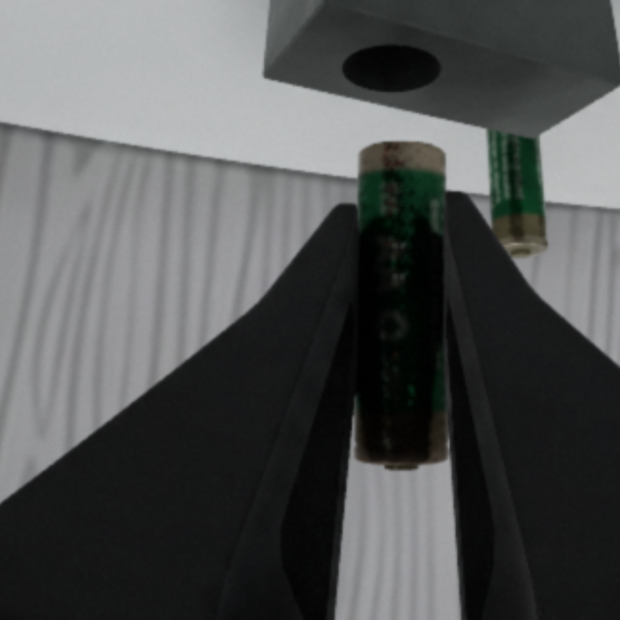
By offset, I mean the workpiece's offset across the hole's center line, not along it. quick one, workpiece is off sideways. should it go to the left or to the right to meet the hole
to the left
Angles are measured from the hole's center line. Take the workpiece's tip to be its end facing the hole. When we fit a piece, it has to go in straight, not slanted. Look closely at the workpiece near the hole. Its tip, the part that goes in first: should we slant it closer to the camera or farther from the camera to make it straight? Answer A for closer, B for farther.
B
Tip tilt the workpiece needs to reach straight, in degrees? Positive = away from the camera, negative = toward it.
+5.9°
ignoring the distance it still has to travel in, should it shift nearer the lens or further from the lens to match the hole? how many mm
further from the lens, 2.1 mm
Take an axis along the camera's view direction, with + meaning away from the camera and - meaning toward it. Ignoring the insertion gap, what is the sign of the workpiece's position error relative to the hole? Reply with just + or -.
-
